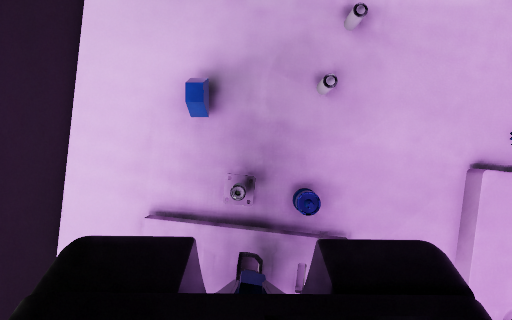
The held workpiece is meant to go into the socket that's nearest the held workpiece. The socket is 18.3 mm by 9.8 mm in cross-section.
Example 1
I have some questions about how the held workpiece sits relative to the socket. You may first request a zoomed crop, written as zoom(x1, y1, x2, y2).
zoom(200, 220, 300, 320)
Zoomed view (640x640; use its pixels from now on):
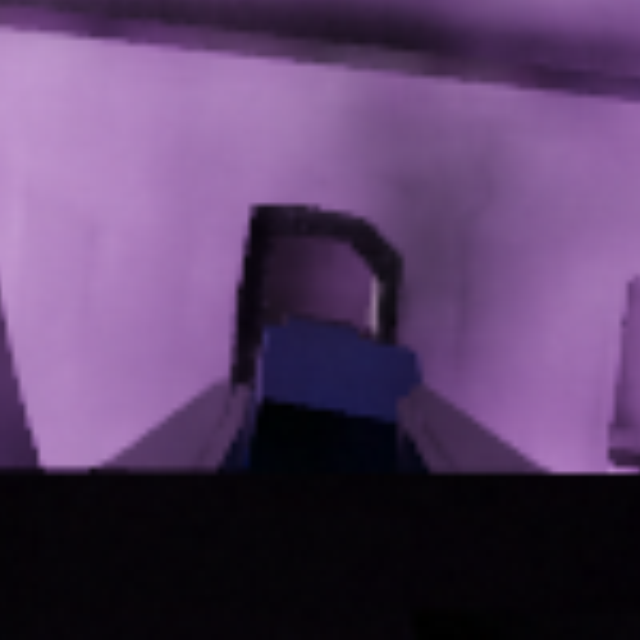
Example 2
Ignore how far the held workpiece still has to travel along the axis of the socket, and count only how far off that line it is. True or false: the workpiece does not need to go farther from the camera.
True
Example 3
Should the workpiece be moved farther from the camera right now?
No
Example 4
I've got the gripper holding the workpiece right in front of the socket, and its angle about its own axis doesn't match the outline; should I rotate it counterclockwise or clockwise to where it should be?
Rotate it 4° counterclockwise.
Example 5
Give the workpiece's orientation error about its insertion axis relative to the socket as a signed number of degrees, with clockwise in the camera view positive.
4°
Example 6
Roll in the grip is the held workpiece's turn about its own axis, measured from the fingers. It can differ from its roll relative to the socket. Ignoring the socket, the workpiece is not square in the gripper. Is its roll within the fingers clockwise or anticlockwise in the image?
Clockwise
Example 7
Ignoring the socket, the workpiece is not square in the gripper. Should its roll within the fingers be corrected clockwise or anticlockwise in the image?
Anticlockwise
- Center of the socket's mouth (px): (317, 342)
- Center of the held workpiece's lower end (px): (316, 420)
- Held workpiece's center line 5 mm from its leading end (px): (316, 444)
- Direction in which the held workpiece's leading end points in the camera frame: [-0.02, 0.02, 1.00]
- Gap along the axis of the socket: 12.2 mm
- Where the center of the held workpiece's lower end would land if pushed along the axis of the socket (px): (318, 364)
